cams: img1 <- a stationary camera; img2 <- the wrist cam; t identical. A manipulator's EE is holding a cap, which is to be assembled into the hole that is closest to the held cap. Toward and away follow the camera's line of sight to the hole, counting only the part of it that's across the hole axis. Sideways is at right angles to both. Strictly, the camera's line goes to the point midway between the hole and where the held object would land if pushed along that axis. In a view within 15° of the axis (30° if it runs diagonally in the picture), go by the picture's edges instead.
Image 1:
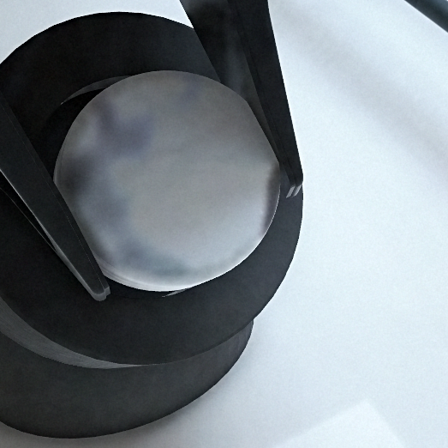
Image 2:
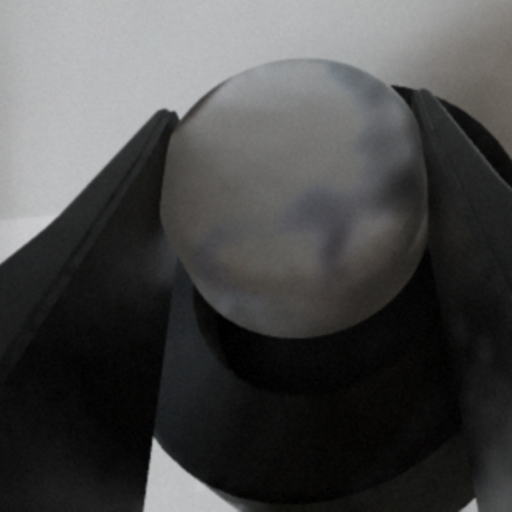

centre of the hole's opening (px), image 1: (142, 185)
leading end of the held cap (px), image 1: (160, 188)
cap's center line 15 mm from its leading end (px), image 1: (171, 178)
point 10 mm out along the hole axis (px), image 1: (158, 177)
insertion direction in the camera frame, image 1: [-0.48, 0.11, 0.87]
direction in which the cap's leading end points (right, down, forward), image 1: [-0.29, 0.07, 0.95]
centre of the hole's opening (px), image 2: (322, 250)
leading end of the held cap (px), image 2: (307, 212)
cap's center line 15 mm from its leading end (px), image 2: (295, 163)
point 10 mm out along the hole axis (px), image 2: (303, 220)
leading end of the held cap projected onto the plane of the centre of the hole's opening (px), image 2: (323, 238)
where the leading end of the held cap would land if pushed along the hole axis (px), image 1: (146, 195)
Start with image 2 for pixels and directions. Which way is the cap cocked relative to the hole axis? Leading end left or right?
left
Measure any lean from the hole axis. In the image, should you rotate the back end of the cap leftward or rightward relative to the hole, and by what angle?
Leftward, 9°
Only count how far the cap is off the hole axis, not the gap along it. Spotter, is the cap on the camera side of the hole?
No
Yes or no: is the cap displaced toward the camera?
No
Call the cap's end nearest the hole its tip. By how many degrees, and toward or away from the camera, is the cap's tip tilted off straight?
8 degrees, away from the camera.
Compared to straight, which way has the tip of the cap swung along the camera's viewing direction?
Away from the camera
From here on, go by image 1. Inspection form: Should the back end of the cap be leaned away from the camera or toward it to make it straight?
The back end should be leaned 11° away from the camera.
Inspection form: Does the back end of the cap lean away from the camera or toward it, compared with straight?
The back end leans 11° toward the camera.
